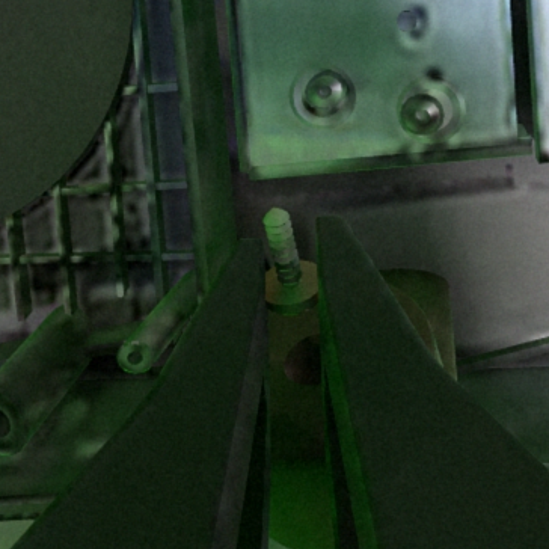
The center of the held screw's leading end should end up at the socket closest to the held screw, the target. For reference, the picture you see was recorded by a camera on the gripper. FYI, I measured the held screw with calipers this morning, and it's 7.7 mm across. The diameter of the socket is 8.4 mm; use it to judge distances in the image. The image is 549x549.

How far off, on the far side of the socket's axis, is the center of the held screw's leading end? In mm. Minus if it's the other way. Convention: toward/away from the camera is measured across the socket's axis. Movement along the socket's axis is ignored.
-4

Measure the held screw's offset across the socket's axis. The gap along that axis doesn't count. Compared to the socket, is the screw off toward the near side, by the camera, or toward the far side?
Toward the near side, 4 mm.

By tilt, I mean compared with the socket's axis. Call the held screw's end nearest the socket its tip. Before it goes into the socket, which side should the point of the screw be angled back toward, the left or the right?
It should be angled back toward the right.

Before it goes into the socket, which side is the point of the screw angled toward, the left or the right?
It's angled toward the left.

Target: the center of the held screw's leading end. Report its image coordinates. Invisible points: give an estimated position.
(295, 299)

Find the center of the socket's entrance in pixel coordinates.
(316, 358)

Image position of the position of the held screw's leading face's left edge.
(263, 309)

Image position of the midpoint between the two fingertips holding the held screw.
(291, 267)

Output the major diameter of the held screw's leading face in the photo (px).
66

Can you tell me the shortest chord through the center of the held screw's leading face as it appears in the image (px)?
43

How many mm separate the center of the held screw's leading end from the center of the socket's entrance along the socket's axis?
13 mm

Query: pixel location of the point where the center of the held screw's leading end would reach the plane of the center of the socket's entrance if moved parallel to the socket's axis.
(324, 380)
